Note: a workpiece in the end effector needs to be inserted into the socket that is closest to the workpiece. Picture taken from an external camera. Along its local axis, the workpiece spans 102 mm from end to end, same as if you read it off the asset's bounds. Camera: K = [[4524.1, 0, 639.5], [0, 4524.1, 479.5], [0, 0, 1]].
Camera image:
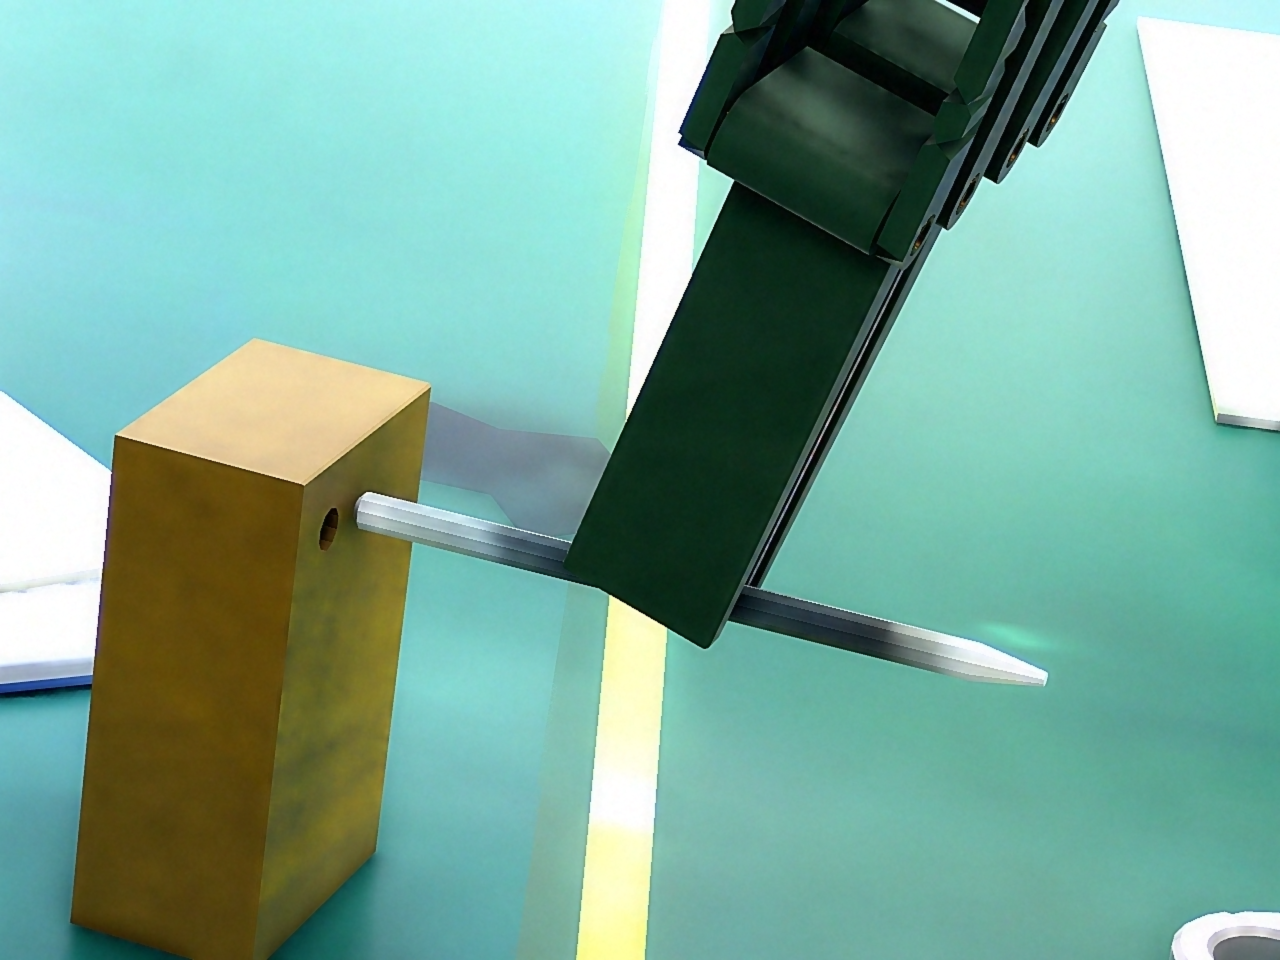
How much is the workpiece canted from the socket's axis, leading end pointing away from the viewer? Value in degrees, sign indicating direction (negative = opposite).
1
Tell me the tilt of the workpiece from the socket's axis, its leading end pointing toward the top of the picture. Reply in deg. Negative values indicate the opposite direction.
-1
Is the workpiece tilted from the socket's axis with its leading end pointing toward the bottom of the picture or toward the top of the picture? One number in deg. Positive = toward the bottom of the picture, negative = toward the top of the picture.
1
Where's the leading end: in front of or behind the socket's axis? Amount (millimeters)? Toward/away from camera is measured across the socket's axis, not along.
behind, 7.4 mm
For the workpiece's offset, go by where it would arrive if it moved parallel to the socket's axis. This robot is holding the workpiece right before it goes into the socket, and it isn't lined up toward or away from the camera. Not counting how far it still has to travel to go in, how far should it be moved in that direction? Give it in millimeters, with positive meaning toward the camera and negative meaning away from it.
+7.4 mm
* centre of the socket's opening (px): [328, 529]
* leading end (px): [358, 508]
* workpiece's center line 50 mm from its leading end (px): [686, 590]
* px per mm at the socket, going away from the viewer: 2.4
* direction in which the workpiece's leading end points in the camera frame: [-0.93, -0.23, 0.29]
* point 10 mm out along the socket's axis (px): [394, 547]
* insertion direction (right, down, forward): [-0.93, -0.24, 0.27]
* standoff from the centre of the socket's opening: 0.8 mm
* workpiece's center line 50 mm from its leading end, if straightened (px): [686, 596]
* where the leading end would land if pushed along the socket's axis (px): [352, 507]
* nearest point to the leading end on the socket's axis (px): [334, 531]
